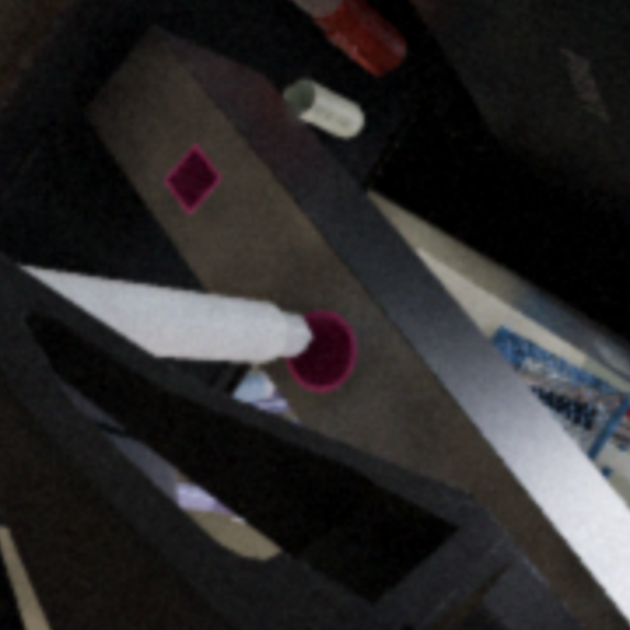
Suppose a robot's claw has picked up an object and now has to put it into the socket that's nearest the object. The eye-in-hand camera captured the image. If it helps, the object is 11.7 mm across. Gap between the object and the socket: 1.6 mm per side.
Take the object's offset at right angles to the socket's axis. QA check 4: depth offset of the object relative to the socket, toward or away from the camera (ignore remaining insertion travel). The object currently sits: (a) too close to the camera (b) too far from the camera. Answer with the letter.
b
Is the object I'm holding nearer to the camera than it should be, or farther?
It's farther than it should be.
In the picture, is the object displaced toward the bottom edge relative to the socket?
No
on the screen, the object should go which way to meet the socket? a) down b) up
a
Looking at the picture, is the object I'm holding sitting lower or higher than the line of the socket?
higher
